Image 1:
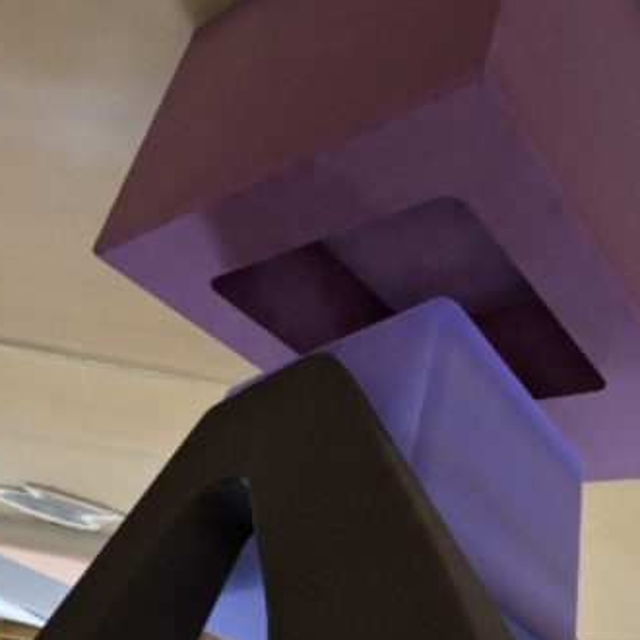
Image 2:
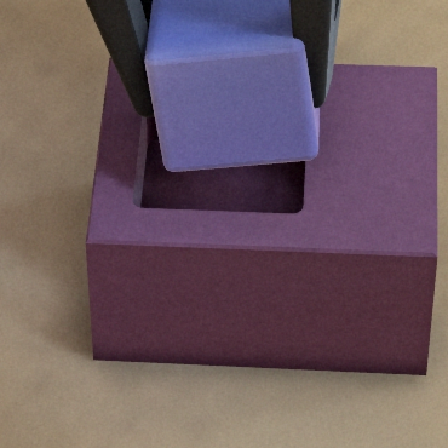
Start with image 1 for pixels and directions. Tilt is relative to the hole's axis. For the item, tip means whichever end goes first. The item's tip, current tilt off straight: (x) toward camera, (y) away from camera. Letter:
y
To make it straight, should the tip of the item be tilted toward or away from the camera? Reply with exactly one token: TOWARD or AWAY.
TOWARD
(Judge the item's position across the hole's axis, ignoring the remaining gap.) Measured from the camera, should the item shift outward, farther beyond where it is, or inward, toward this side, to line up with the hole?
Inward
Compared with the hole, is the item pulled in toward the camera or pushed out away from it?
Pushed out
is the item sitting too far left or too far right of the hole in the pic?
too far right
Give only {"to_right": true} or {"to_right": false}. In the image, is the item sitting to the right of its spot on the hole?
{"to_right": true}
